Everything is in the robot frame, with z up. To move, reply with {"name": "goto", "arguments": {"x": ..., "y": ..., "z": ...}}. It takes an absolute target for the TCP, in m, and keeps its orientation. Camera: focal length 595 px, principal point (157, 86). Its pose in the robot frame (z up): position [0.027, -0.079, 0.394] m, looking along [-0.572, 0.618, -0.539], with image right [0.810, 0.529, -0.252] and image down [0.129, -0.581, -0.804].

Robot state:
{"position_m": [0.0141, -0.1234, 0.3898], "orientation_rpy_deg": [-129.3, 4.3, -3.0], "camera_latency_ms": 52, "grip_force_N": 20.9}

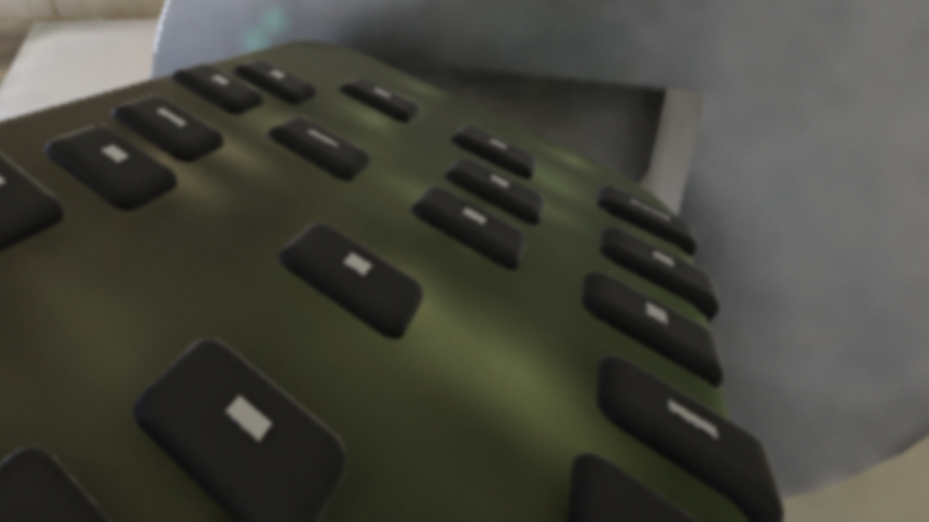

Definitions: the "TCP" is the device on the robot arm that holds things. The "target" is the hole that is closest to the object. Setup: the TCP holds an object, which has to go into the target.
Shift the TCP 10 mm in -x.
{"name": "goto", "arguments": {"x": 0.0041, "y": -0.1234, "z": 0.3898}}
